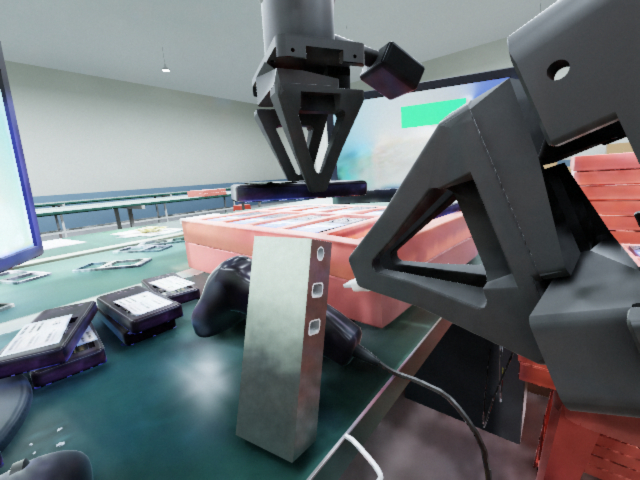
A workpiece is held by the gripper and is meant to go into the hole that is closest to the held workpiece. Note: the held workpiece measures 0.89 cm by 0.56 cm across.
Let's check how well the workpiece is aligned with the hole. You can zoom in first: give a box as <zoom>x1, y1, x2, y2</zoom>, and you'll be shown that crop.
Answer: <zoom>290, 240, 390, 340</zoom>
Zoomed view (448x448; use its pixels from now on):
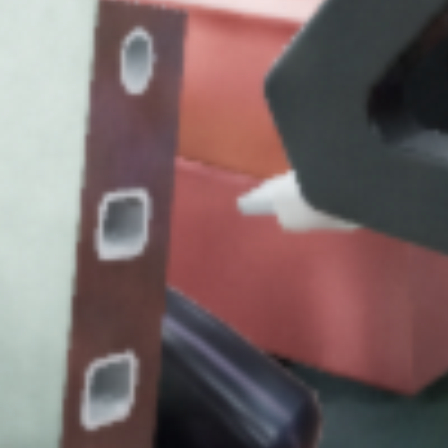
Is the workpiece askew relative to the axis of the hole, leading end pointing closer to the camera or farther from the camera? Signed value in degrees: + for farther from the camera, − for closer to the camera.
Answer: 20
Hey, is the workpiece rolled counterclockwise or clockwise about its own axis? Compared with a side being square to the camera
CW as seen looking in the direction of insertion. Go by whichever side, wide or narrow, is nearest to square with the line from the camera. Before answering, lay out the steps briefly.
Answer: Across its leading end, its midline runs from (253, 188) to (258, 203)
Square to the camera, that would run from (255, 187) to (256, 204)
So it's rolled about 22° counterclockwise
So: counterclockwise
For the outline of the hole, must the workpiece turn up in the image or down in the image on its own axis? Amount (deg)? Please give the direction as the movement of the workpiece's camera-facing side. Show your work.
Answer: Across its leading end, its midline runs from (253, 188) to (258, 203)
Matched to the hole, that would run from (255, 187) to (256, 204)
So it's rolled about 22° down in the image
So: 22° up
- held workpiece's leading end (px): (256, 196)
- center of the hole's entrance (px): (123, 224)
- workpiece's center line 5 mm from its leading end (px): (290, 194)
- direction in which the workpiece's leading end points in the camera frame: [-0.67, 0.13, 0.73]
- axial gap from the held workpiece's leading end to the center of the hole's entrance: 18.2 mm
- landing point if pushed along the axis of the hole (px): (115, 178)
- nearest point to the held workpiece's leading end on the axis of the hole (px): (263, 244)
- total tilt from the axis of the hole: 21°
